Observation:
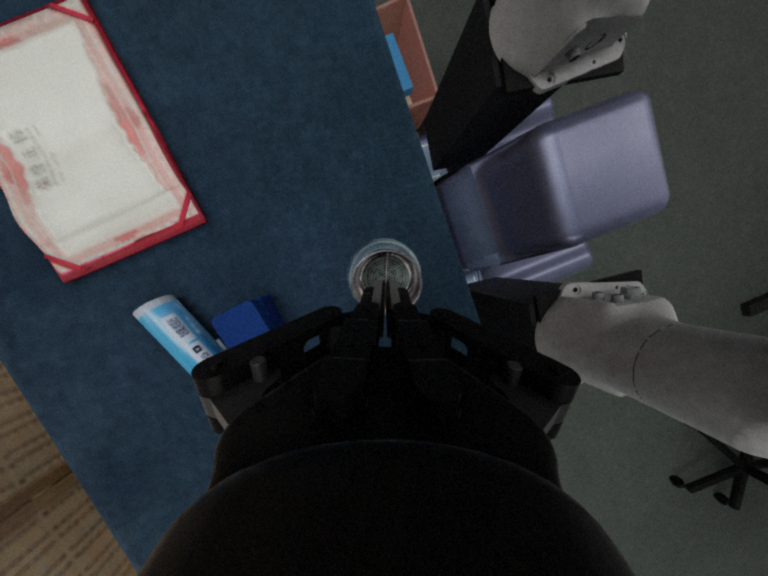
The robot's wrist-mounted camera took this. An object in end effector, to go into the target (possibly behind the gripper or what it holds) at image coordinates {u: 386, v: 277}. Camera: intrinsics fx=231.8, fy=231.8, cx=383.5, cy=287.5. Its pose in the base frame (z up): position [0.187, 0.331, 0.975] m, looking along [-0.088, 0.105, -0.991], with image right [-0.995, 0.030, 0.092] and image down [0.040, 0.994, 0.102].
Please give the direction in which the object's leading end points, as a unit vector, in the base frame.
[-0.10, -0.28, -0.95]

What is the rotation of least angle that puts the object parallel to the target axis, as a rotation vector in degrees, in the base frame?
[17, -6, 0]

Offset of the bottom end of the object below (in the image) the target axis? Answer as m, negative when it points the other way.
+0.0001

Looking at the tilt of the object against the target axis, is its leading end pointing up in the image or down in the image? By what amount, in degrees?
Can't tell exactly from this view: probably between 33° up and 3° up. A closer look or another angle would help.

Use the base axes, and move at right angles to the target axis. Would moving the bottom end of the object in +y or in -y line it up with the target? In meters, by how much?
0.0000 m

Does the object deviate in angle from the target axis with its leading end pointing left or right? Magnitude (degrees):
Hard to tell from this view: somewhere between 12° left and 18° right. I'd look again from closer, or from another side.
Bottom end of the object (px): [386, 278]
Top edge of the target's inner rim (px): [386, 244]
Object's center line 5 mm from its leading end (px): [386, 280]
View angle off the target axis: 7°
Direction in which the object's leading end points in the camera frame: [0.00, -0.38, 0.92]

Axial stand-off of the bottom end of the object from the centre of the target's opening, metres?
Hard to tell from nearly end-on: about 0.0000 to 0.0160 m. A side view would settle it.
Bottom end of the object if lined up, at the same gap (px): [387, 278]
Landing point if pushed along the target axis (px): [385, 277]
